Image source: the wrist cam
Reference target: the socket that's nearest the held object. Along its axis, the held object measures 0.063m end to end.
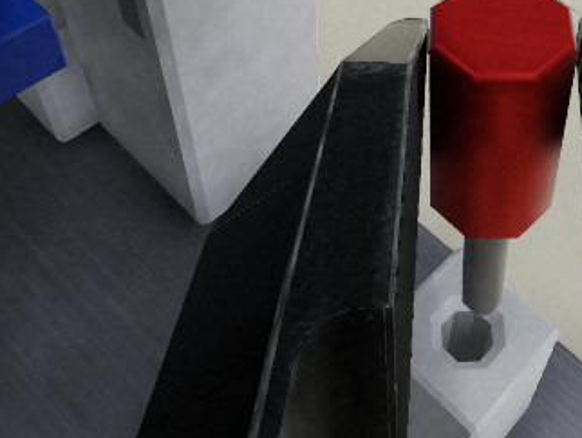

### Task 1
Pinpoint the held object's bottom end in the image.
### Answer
(480, 309)

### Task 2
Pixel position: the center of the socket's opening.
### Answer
(468, 330)

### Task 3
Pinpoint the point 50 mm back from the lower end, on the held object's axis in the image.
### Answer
(496, 104)

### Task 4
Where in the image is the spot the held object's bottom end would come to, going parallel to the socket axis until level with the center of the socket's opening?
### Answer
(468, 356)

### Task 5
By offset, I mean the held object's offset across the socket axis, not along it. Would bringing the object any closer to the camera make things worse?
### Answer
Yes

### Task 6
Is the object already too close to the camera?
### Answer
Yes

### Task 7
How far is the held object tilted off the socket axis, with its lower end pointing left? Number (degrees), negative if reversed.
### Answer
-5

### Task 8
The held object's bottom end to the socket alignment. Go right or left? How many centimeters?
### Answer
Left, 0.1 cm

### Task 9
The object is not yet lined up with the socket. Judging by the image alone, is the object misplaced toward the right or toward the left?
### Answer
Toward the right
